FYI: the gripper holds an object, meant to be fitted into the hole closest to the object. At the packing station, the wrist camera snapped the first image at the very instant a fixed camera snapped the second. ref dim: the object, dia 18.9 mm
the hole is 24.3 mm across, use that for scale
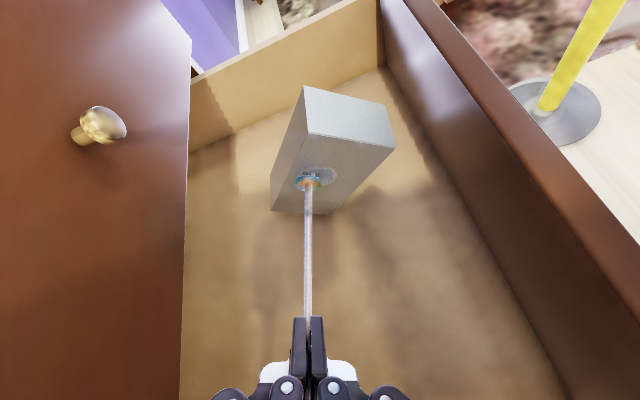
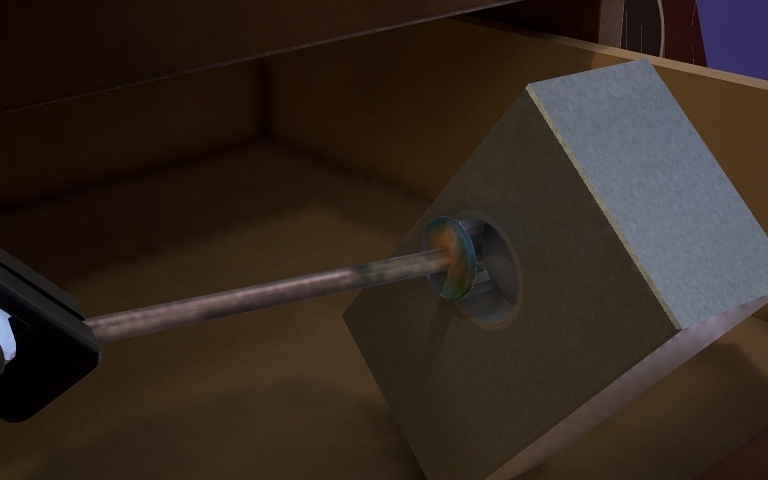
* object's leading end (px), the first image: [308, 182]
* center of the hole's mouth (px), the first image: [316, 177]
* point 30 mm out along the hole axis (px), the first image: [321, 217]
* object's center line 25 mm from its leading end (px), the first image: [308, 215]
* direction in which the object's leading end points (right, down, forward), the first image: [-0.01, -0.88, 0.47]
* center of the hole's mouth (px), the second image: [480, 270]
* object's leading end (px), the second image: [451, 257]
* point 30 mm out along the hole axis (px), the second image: [371, 306]
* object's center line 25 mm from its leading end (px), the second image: [356, 277]
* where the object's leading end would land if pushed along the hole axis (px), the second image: [463, 254]
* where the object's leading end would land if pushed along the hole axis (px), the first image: [308, 178]

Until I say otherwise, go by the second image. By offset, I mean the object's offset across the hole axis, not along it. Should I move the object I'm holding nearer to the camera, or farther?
I should move it nearer.

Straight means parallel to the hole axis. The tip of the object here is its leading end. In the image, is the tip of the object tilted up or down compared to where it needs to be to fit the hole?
down

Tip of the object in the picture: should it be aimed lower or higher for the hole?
higher

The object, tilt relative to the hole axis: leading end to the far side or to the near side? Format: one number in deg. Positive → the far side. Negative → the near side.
-2

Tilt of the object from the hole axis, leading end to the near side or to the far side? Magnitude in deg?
near side, 2 deg

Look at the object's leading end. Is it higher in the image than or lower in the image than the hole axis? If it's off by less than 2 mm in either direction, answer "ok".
higher

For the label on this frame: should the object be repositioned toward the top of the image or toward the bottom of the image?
Bottom

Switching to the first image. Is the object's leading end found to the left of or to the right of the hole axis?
left

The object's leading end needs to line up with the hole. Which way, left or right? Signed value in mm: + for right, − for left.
6.1
